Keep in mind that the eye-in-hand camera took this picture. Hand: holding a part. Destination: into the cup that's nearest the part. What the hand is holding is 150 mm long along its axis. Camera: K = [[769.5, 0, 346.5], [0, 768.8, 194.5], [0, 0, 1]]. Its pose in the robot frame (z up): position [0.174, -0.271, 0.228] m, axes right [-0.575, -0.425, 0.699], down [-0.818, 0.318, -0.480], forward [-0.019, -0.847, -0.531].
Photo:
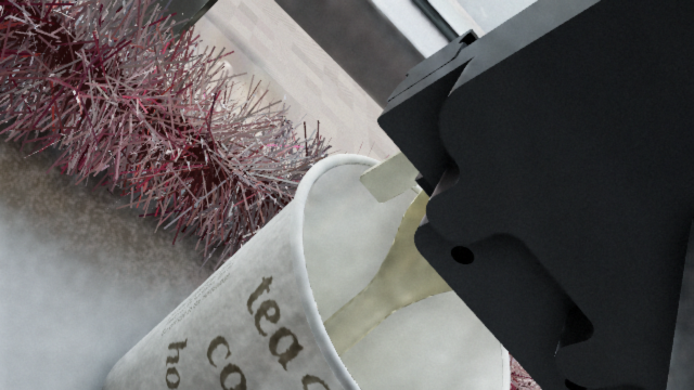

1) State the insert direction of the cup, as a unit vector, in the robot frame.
[0.00, 0.00, -1.00]
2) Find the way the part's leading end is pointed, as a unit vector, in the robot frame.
[0.06, -0.19, -0.98]
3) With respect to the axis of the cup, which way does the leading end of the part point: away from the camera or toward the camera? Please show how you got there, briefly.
If it were straight, the part would be seen about 60° from end-on
It's seen about 49° from end-on
Its rear end leans 60 - 49 = 11° toward the camera, so its leading end points away from the camera
Final answer: Away
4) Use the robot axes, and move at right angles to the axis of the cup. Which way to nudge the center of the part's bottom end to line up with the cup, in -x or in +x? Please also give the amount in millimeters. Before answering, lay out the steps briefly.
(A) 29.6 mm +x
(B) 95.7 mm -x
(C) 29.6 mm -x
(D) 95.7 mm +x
Move down in the image ≈ 29.3 mm, along [-0.99, 0.12, 0.00]
Move away from the camera ≈ 4.6 mm, along [-0.12, -0.99, 0.00]
x: 29.3 × -0.99 + 4.6 × -0.12 = -29.6 mm
Final answer: C
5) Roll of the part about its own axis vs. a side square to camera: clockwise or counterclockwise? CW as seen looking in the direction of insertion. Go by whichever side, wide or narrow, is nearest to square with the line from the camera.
Counterclockwise
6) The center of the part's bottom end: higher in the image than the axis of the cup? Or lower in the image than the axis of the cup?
Higher
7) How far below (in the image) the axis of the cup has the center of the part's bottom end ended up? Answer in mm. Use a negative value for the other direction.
-29.3
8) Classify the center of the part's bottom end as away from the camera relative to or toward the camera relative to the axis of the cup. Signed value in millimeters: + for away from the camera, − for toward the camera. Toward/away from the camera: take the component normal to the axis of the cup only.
-4.6
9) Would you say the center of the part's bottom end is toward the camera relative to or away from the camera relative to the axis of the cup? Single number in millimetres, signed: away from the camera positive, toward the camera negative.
-4.6
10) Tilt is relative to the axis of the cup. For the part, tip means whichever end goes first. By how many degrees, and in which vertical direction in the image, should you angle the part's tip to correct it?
5° down
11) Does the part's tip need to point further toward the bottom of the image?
Yes
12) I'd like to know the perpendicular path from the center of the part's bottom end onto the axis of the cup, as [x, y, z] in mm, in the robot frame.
[-29.7, -1.1, 0.0]
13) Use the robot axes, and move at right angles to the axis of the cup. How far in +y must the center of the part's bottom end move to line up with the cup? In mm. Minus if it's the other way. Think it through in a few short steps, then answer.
Move down in the image ≈ 29.3 mm, along [-0.99, 0.12, 0.00]
Move away from the camera ≈ 4.6 mm, along [-0.12, -0.99, 0.00]
y: 29.3 × 0.12 + 4.6 × -0.99 = -1.0 mm
Final answer: -1.0
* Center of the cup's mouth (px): (410, 291)
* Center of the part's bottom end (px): (371, 188)
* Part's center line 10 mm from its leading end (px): (396, 174)
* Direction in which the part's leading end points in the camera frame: [-0.64, 0.36, 0.68]
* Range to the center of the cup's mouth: 21.4 cm
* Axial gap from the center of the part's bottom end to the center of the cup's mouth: 9.4 mm
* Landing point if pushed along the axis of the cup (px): (346, 205)
